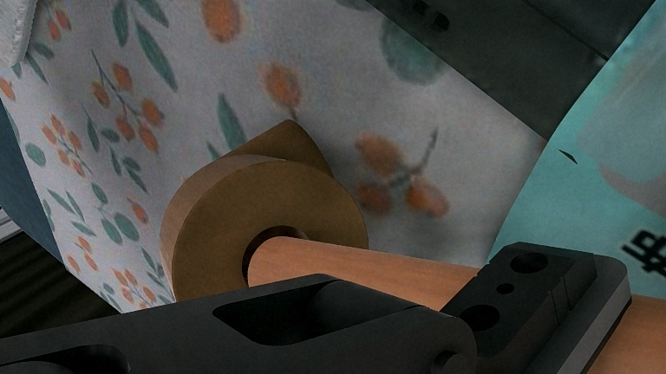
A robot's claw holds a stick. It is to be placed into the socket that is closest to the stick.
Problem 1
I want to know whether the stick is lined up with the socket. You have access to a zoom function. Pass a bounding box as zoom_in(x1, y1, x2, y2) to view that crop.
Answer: zoom_in(190, 190, 360, 360)
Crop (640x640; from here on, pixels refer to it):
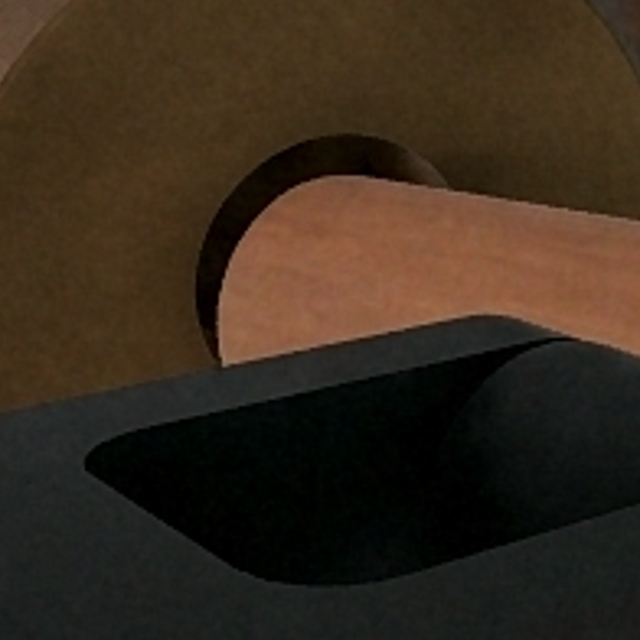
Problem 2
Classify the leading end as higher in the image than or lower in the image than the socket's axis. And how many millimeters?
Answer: Lower, 1.6 mm
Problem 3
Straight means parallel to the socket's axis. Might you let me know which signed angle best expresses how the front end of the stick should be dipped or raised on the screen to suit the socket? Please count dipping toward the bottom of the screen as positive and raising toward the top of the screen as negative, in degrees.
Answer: -4.1°
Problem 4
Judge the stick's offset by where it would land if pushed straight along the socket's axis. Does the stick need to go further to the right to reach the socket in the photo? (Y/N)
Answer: Y
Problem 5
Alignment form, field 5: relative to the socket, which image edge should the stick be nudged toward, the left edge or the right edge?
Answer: Right edge
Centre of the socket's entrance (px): [338, 276]
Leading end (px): [320, 303]
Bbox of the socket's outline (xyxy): [195, 135, 471, 415]
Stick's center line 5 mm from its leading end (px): [349, 311]
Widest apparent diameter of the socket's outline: 294 px
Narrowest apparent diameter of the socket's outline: 262 px
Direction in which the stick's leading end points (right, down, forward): [-0.66, -0.02, 0.75]
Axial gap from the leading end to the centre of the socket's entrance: 3.1 mm
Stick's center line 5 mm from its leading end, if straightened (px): [336, 317]
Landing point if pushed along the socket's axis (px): [310, 294]
